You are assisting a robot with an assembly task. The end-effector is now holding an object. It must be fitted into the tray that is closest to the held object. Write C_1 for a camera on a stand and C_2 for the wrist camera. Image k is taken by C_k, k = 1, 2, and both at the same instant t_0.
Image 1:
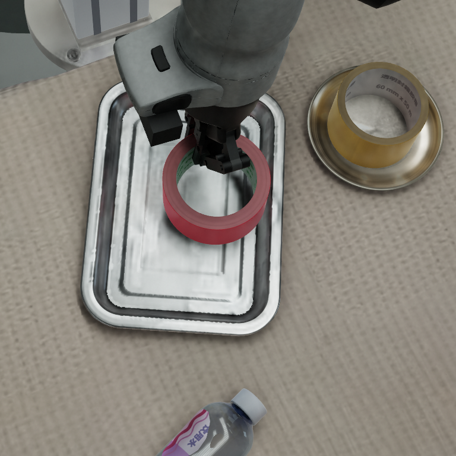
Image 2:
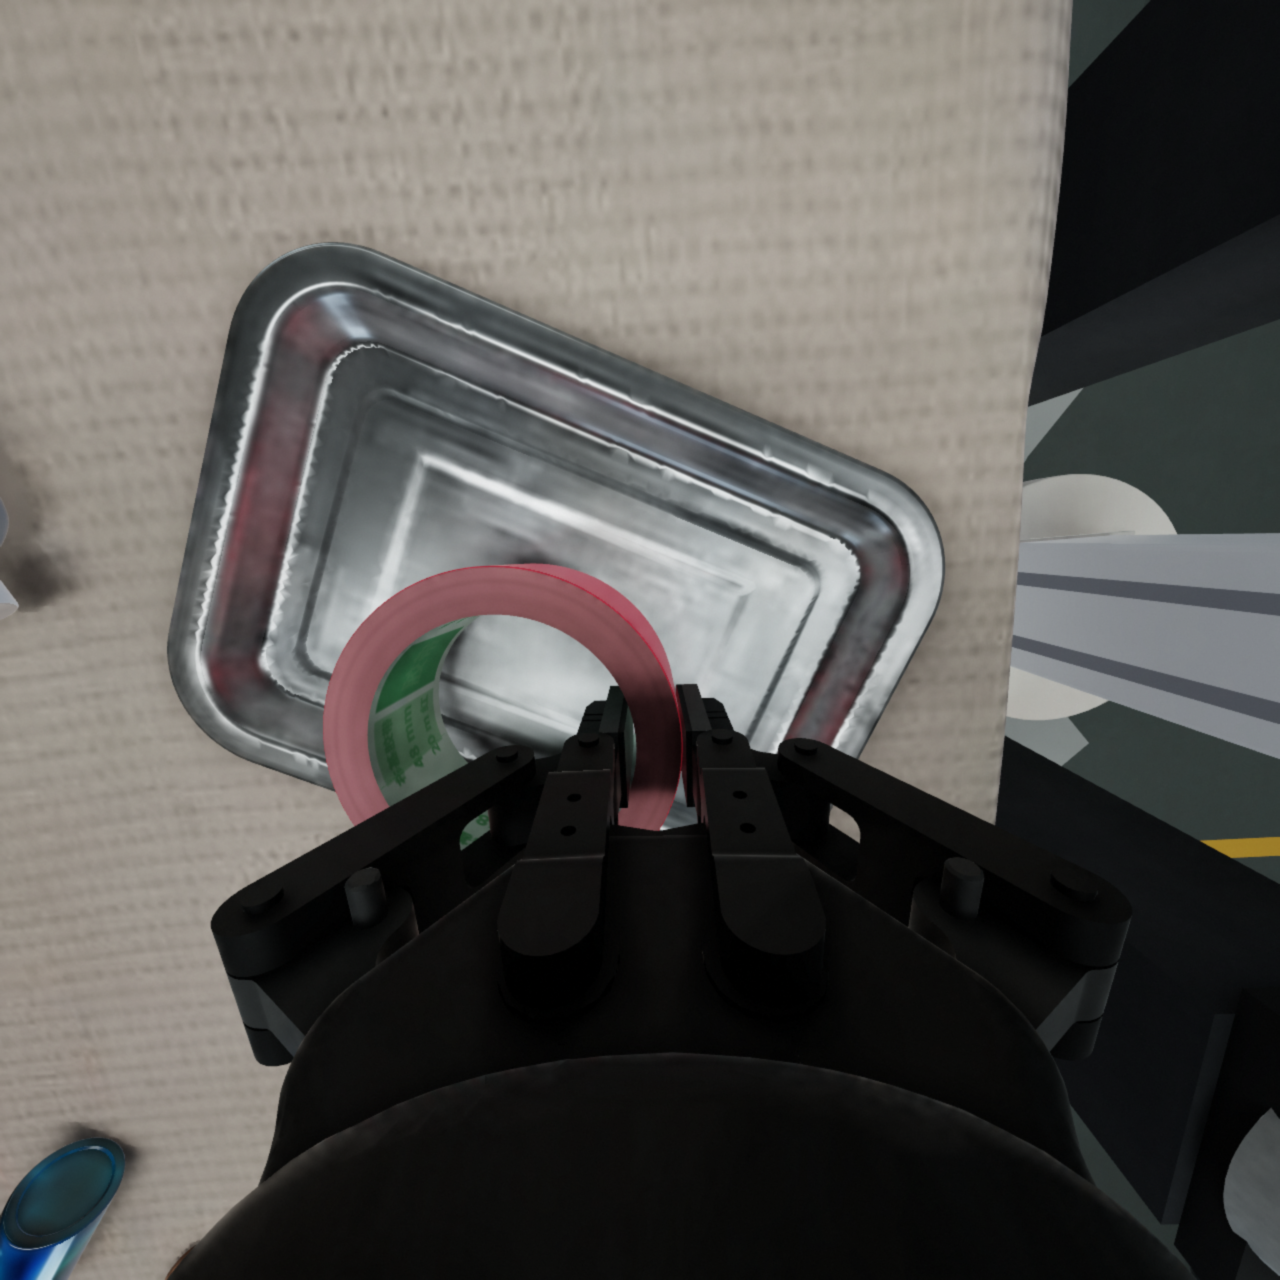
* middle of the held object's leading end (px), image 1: (214, 195)
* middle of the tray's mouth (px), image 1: (186, 201)
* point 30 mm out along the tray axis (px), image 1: (188, 189)
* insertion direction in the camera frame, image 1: [-0.08, 0.34, 0.94]
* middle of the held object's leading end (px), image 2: (539, 700)
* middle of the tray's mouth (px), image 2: (545, 627)
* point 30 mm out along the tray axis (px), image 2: (526, 644)
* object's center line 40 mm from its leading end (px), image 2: (507, 740)
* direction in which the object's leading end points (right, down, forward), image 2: [0.02, -0.17, 0.99]
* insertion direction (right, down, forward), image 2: [0.01, -0.20, 0.98]
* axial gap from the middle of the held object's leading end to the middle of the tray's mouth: 2.6 mm
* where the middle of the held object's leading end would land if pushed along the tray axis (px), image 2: (540, 698)
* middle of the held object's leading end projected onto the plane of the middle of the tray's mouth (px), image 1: (214, 196)
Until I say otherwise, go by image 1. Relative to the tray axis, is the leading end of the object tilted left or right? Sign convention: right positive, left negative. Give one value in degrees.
1
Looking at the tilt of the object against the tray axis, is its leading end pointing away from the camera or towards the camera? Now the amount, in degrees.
away, 2°
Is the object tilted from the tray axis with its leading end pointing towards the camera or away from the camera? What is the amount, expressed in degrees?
away, 2°
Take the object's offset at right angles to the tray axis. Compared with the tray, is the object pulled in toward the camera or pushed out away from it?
Pushed out
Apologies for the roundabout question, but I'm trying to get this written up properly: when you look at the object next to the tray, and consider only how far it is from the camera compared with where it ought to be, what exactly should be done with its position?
Move it closer to the camera
